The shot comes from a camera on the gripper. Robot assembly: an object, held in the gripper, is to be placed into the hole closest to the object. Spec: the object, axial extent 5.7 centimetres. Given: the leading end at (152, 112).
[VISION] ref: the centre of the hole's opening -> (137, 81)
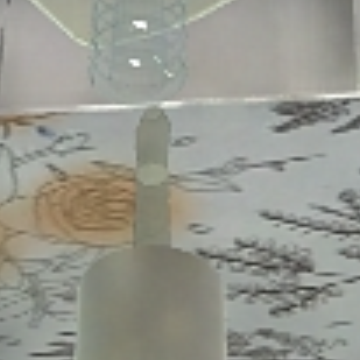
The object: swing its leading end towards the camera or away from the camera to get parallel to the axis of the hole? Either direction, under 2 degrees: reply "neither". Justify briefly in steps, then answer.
If it were straight, the object would be seen about 53° from end-on
It's seen about 44° from end-on
Its tail end leans 53 - 44 = 9° towards the camera, so its leading end points away from the camera
So: towards
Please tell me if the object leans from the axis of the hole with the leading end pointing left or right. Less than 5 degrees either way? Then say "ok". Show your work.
Leading end at (152, 112)
30 mm back along its center line: (150, 313)
If it were straight, that would be at (147, 338)
The difference has a component of 2.3 px right
At about 9.45 px/mm, that's 2.3 / 9.45 = 0.2 mm
Its tail end leans asin(0.2 / 30) = 0° that way
So: ok
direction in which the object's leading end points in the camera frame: [0.01, -0.79, 0.61]
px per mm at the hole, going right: 8.6
